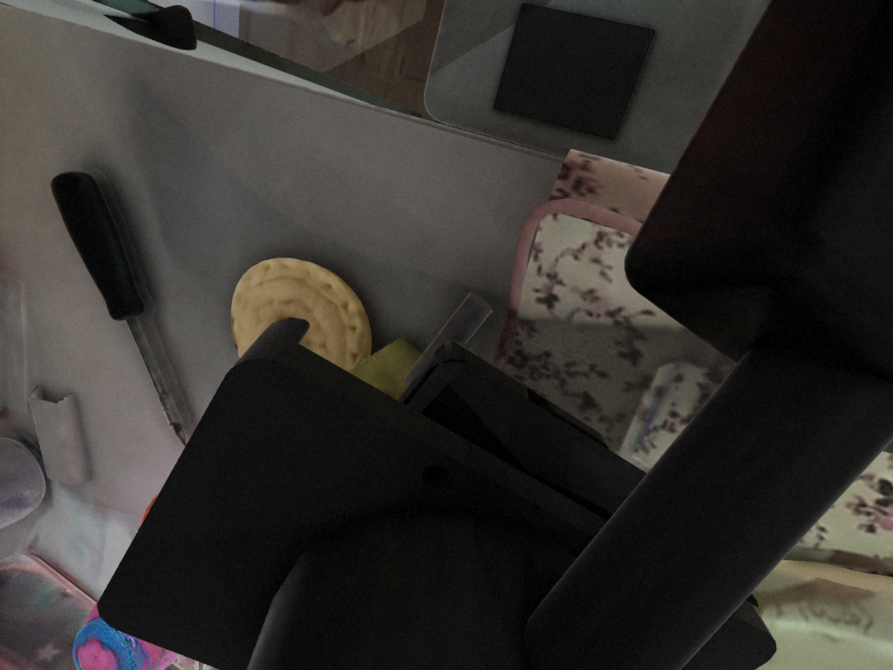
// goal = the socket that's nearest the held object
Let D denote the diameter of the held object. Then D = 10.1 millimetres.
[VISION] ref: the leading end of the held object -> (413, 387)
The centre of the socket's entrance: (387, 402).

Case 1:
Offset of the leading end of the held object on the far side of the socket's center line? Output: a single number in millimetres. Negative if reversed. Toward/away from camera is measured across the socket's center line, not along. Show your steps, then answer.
Leading end at (413, 387), socket at (387, 402)
Gap along the axis ≈ 7.3 mm
Pushed straight in, it lands at (403, 400)
Its miss has a component of 12.0 px away from the camera
Scale that way ≈ 1.48 px/mm
Offset = 12.0 / 1.48 = 8.1 mm
=> 8.1

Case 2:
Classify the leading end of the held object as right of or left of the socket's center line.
Right

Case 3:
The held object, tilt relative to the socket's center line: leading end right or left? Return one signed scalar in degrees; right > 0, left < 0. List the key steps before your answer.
Leading end at (413, 387)
30 mm back along its center line: (457, 331)
If it were straight, that would be at (457, 333)
The difference has a component of 1.1 px left
At about 2.75 px/mm, that's 1.1 / 2.75 = 0.4 mm
Its back end leans asin(0.4 / 30) = 1° that way, so its leading end points right
=> 1
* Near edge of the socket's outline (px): (379, 412)
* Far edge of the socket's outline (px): (394, 394)
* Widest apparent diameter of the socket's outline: 40 px
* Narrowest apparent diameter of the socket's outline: 24 px
